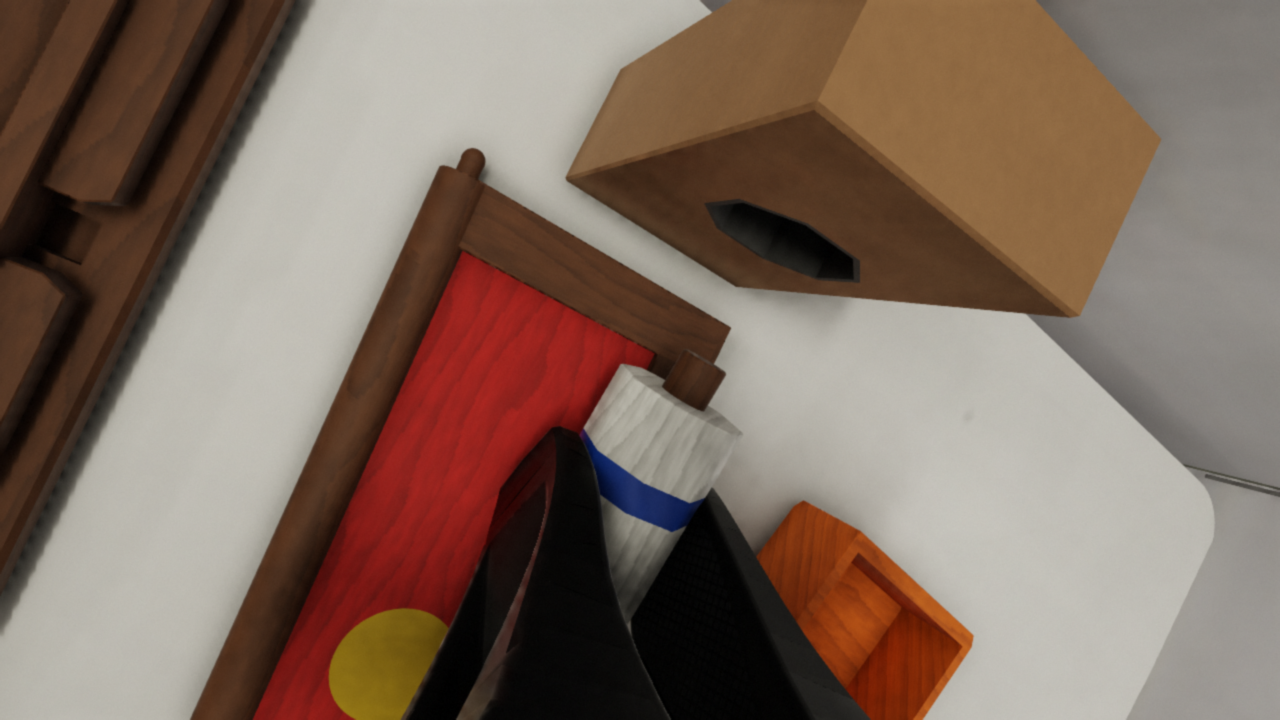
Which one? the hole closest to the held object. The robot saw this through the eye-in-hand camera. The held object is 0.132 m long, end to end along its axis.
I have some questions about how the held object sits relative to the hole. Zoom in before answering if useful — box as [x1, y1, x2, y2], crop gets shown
[490, 150, 980, 640]
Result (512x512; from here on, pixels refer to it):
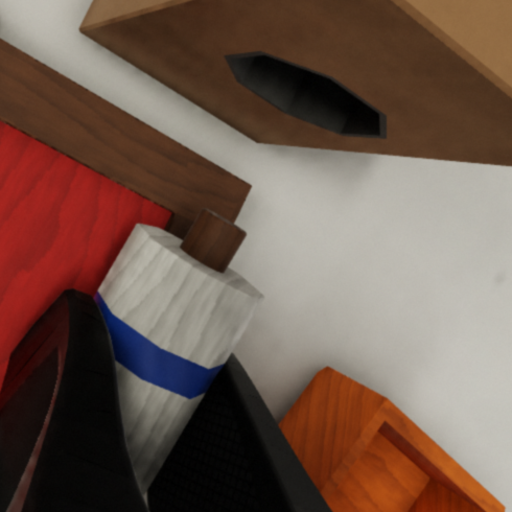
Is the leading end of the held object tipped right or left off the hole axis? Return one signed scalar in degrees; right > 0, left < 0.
5
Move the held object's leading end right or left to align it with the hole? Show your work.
Leading end at (225, 220), hole at (305, 97)
Gap along the axis ≈ 24.5 mm
Pushed straight in, it lands at (286, 95)
Its miss has a component of 17.7 px left
Scale that way ≈ 5.82 px/mm
Offset = 17.7 / 5.82 = 3.0 mm
Final answer: Right
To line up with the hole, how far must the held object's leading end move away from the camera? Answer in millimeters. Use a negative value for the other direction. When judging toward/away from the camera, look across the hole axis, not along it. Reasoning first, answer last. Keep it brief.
Leading end at (225, 220), hole at (305, 97)
Gap along the axis ≈ 24.5 mm
Pushed straight in, it lands at (286, 95)
Its miss has a component of 5.8 px away from the camera
Scale that way ≈ 1.64 px/mm
Offset = 5.8 / 1.64 = 3.5 mm
Final answer: -3.5
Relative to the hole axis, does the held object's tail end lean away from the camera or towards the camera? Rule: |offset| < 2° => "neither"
Away
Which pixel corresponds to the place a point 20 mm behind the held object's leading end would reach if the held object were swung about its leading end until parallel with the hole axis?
(174, 324)
